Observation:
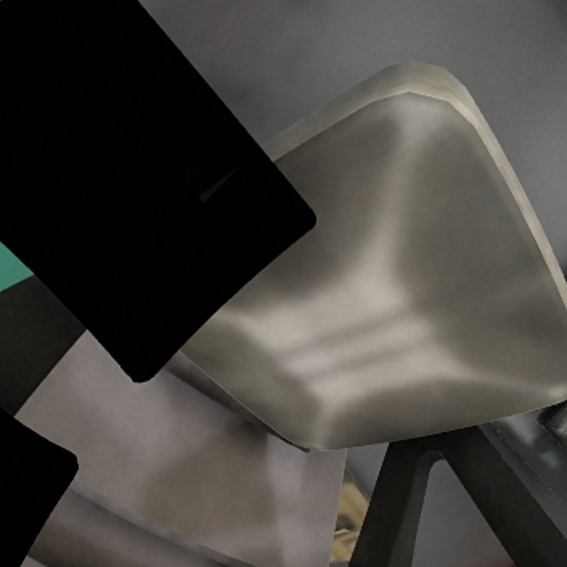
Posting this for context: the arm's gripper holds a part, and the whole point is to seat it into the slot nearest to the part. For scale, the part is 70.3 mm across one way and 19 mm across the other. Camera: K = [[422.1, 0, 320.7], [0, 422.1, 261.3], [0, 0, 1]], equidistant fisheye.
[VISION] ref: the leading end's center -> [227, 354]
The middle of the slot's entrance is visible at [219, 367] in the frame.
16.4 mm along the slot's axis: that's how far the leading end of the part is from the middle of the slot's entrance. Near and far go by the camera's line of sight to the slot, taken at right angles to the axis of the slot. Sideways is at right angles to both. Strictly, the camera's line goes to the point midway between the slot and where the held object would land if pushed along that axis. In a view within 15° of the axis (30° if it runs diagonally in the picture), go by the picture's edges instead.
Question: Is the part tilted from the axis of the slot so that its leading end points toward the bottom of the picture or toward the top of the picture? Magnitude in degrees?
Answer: up, 15°
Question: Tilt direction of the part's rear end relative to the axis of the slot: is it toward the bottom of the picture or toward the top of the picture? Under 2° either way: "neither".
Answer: down
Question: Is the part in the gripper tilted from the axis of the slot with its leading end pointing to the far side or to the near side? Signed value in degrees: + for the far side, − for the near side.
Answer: 0
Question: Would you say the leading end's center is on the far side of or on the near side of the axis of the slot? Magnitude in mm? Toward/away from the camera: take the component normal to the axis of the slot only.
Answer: near side, 8 mm
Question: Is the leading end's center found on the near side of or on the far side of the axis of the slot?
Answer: near side
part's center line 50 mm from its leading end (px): [409, 289]
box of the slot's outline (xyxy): [95, 272, 321, 454]
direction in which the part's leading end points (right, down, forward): [-0.78, 0.36, 0.52]
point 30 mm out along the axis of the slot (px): [277, 317]
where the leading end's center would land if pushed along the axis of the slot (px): [199, 379]
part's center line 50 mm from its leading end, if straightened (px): [368, 230]
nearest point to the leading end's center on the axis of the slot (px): [248, 342]
